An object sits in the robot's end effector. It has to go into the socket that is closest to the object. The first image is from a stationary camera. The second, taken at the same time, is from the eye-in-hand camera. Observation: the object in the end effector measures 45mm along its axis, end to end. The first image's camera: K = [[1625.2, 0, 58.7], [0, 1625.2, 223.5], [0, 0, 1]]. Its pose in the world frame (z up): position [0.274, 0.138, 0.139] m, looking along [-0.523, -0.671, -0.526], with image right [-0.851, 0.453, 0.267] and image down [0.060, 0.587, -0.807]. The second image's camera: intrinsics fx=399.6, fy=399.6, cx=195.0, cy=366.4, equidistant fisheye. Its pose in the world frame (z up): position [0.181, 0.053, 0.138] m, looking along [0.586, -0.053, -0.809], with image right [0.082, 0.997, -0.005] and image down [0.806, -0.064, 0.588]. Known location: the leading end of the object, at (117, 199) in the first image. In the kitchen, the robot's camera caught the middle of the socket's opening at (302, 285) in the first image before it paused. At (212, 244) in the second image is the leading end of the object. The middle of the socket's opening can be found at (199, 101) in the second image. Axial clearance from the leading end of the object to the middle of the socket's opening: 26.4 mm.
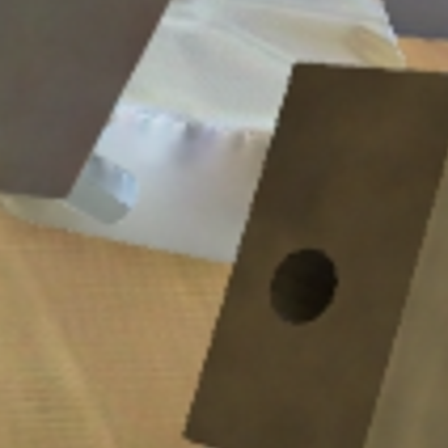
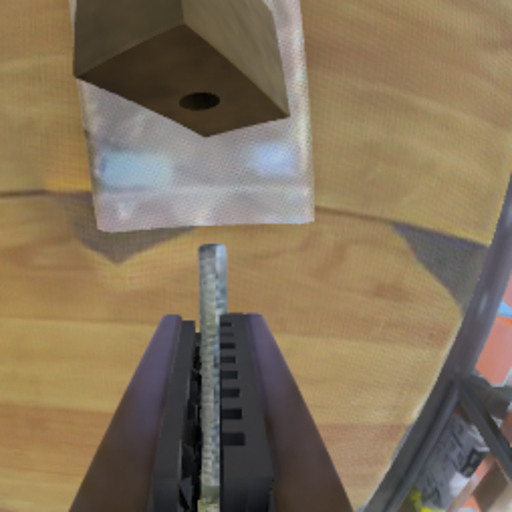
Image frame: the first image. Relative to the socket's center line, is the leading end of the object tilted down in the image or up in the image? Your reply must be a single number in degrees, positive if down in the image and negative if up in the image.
2
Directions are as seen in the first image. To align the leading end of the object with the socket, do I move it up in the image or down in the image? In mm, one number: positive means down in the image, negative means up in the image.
-0.2
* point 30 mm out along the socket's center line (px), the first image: (89, 182)
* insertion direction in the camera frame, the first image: [0.65, 0.29, 0.70]
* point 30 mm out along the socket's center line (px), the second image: (212, 266)
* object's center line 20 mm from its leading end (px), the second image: (213, 364)
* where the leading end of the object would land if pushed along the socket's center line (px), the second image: (200, 102)
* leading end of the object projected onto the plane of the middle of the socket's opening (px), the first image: (302, 288)
